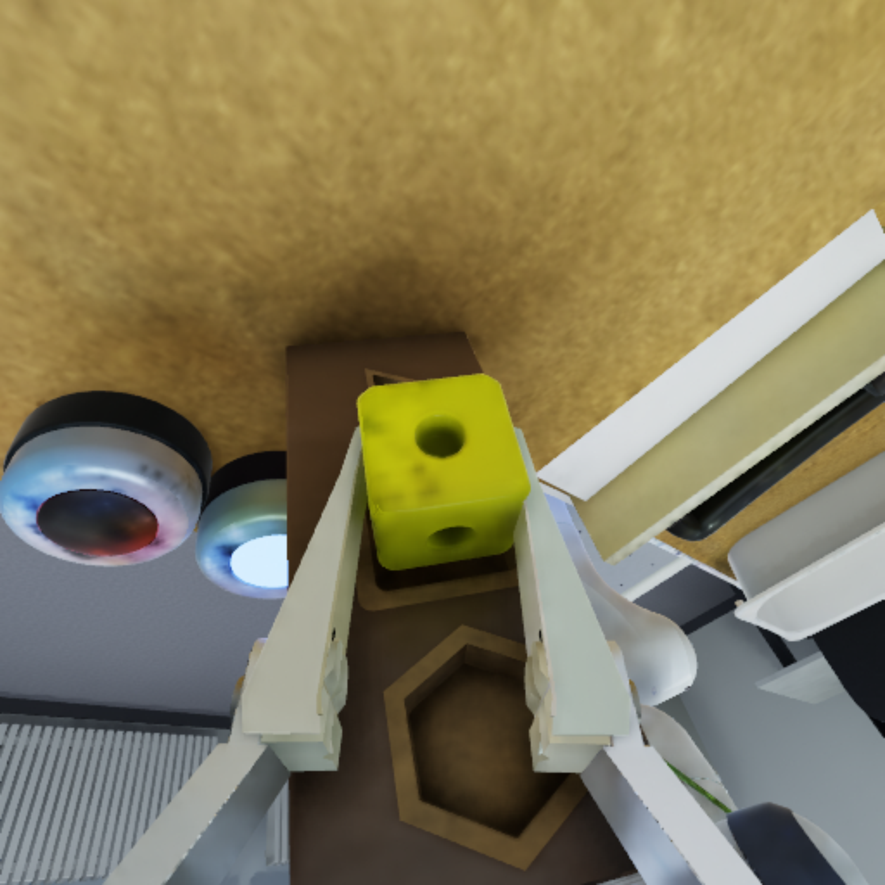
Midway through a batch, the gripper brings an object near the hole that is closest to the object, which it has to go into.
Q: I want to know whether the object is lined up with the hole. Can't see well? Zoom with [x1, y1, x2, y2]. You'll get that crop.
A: [300, 310, 610, 620]
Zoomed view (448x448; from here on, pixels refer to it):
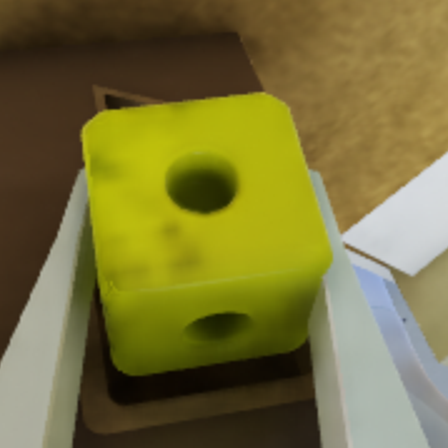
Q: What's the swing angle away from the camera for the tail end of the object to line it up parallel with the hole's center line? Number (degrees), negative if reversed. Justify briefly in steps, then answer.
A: Leading end at [196, 282]
30 mm back along its center line: [201, 197]
If it were straight, that would be at [202, 165]
The difference has a component of 27.9 px toward the camera
At about 4.23 px/mm, that's 27.9 / 4.23 = 6.6 mm
Its tail end leans asin(6.6 / 30) = 13° that way, so its leading end points away from the camera
Answer: 13
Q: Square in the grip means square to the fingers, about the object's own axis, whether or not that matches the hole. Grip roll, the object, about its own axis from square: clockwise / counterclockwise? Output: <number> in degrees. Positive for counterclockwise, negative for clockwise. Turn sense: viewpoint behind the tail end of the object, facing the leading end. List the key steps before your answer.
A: Across its leading end, its midline runs from [106, 295] to [283, 270]
Square in the fingers, that would run from [106, 281] to [285, 284]
So it's rolled about 10° counterclockwise
Answer: 10
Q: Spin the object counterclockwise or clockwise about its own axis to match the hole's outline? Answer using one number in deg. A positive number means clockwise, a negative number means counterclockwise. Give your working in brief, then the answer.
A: Across its leading end, its midline runs from [106, 295] to [283, 270]
Matched to the hole, that would run from [107, 297] to [283, 268]
So it's rolled about 1° clockwise
Answer: -1
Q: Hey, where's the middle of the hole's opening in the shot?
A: [195, 306]
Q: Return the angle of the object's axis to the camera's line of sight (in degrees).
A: 27
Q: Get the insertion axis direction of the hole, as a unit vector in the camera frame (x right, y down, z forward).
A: [-0.04, 0.72, 0.69]
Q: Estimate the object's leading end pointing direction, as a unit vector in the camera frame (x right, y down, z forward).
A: [-0.03, 0.55, 0.83]
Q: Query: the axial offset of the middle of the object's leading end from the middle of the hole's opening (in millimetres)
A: 6.9
